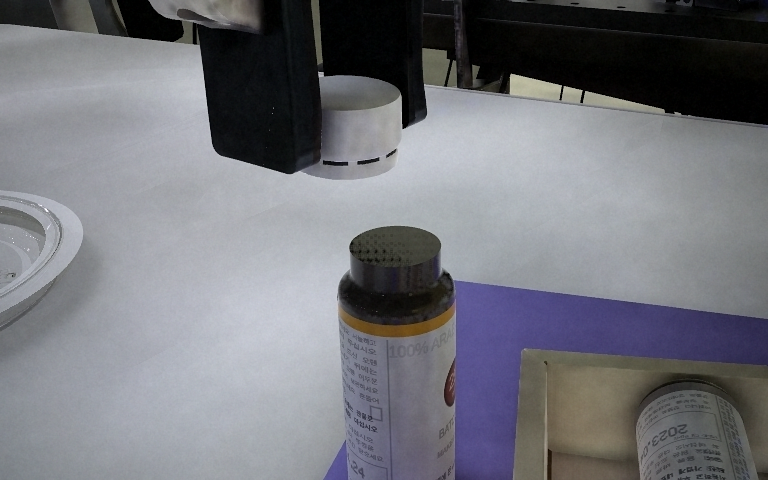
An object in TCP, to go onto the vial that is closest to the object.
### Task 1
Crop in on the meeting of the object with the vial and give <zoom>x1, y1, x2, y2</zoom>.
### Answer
<zoom>120, 20, 470, 370</zoom>
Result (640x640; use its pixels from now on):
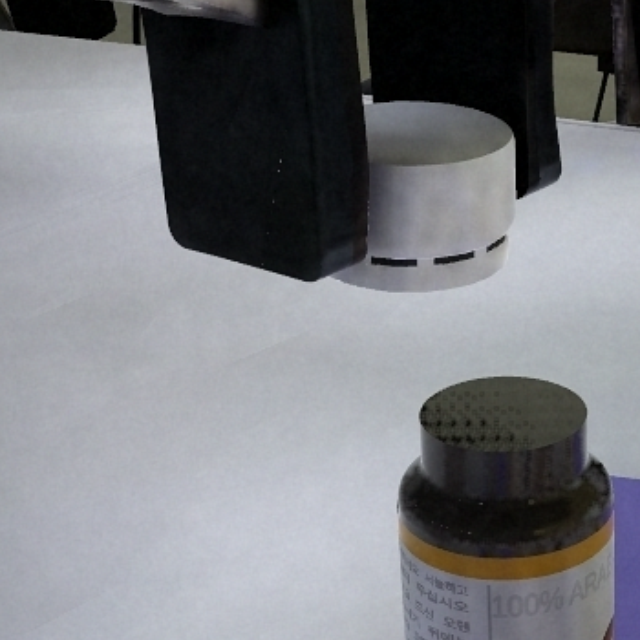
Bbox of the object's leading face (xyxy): [311, 219, 508, 293]
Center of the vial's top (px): (503, 411)
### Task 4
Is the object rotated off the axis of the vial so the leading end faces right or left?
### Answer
Left
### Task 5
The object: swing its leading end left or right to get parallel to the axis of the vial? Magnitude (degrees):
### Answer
3 degrees right
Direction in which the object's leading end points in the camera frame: [-0.02, 0.89, 0.46]
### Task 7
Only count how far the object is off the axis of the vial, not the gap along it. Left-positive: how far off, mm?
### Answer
9.1 mm
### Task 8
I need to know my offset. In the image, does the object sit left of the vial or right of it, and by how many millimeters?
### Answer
Left of it, 9.1 mm
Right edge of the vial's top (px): (587, 407)
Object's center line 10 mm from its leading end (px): (409, 163)
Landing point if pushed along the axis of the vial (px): (419, 401)
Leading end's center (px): (410, 254)
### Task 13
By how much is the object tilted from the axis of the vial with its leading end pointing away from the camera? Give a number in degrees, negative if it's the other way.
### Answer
1
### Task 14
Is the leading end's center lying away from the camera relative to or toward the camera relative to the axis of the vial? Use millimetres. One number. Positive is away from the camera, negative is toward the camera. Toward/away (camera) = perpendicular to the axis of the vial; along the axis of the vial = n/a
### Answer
3.5
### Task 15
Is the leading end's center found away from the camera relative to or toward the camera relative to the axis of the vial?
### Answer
Away
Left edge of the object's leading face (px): (311, 254)
